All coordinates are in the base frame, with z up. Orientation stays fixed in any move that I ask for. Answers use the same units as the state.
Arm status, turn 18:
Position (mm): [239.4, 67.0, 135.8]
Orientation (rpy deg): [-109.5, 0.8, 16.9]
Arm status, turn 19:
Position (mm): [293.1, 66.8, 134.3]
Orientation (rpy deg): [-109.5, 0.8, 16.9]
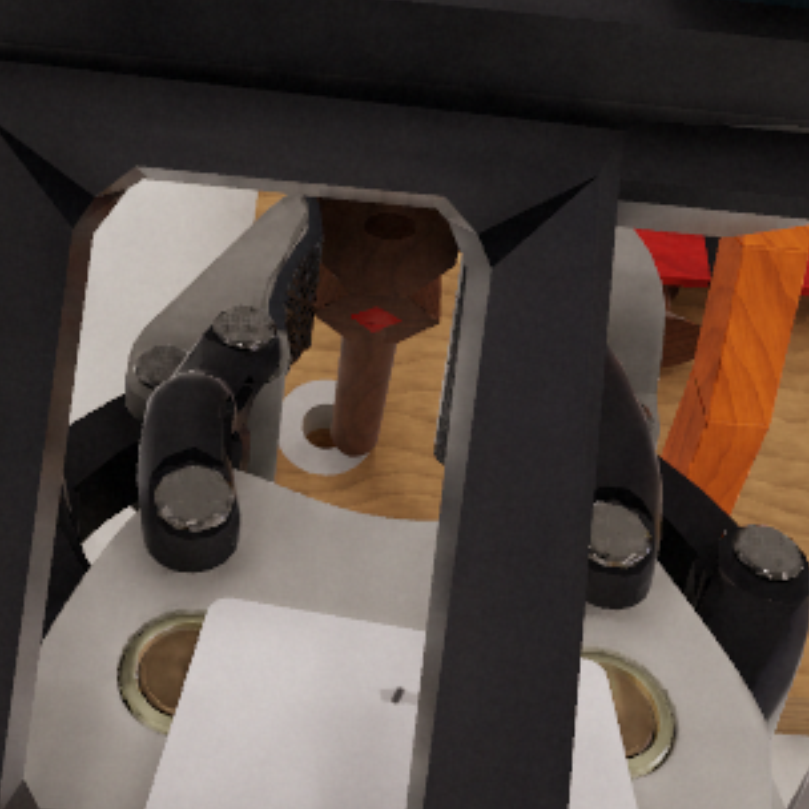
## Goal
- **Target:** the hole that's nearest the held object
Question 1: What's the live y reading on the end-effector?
66.8
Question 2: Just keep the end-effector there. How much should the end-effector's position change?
[0.0, 0.0, 0.0]
